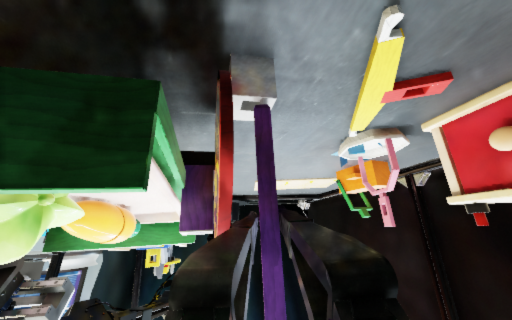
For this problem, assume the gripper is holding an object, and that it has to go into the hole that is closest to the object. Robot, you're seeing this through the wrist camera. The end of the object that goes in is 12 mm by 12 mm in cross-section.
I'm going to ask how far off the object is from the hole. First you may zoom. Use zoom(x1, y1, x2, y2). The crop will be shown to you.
zoom(210, 60, 310, 160)
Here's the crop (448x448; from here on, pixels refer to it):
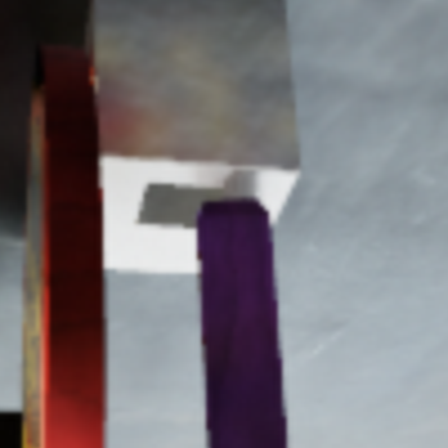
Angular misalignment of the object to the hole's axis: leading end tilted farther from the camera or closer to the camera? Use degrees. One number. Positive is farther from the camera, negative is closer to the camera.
-2
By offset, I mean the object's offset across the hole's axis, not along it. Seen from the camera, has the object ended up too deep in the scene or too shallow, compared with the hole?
Too shallow
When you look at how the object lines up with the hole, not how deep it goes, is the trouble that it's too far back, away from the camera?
No
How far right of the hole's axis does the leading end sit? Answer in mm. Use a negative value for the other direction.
+8.7
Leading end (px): [231, 212]
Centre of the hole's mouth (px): [179, 206]
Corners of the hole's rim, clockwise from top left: [146, 181], [225, 188], [209, 229], [135, 224]
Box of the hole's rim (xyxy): [135, 181, 225, 229]
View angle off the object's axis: 61°
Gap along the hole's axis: 3.0 mm
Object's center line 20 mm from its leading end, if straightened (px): [238, 321]
